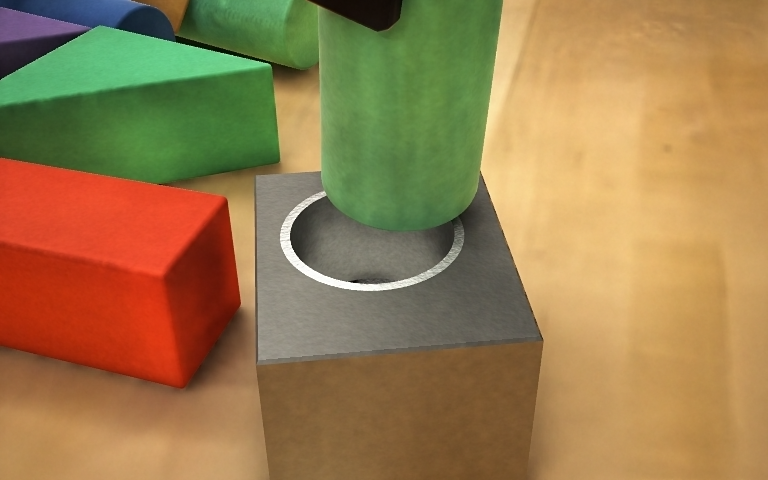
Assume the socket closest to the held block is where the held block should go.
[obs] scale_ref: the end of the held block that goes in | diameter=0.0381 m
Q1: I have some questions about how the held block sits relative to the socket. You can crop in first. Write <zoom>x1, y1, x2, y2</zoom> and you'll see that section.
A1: <zoom>130, 0, 580, 450</zoom>
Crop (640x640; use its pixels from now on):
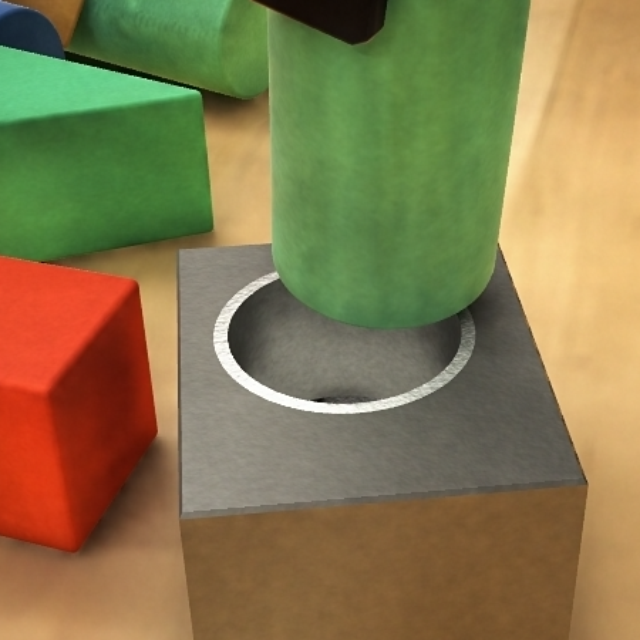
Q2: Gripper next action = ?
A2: Swing the held block's tail end 2 degrees left and 9 degrees away from the camera, pivoting on its lower end. Move the held block 6.7 mm left and 12.4 mm towards the camera. Then push it straight in.
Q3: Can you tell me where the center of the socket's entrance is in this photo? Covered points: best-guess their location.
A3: [344, 330]
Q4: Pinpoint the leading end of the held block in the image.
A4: [383, 253]
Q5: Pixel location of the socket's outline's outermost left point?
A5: [227, 330]
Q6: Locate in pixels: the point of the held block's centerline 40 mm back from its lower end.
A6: [394, 54]
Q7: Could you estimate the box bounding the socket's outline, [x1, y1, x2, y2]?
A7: [227, 266, 460, 403]
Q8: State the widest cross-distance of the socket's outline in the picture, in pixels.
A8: 233 px
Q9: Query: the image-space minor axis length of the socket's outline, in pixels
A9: 137 px
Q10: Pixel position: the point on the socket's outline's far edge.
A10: [345, 265]
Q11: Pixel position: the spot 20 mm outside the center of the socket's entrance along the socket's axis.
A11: [342, 227]
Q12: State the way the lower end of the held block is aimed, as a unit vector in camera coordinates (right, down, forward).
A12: [-0.03, 0.70, 0.71]
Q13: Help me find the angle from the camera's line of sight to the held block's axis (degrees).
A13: 48 degrees
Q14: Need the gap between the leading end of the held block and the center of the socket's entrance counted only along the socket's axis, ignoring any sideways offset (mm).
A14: 7.0 mm
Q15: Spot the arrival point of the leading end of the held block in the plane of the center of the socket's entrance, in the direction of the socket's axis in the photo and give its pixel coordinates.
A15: [383, 287]
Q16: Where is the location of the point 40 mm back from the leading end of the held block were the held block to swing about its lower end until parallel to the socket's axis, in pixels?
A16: [384, 34]
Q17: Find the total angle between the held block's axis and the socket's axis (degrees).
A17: 9 degrees
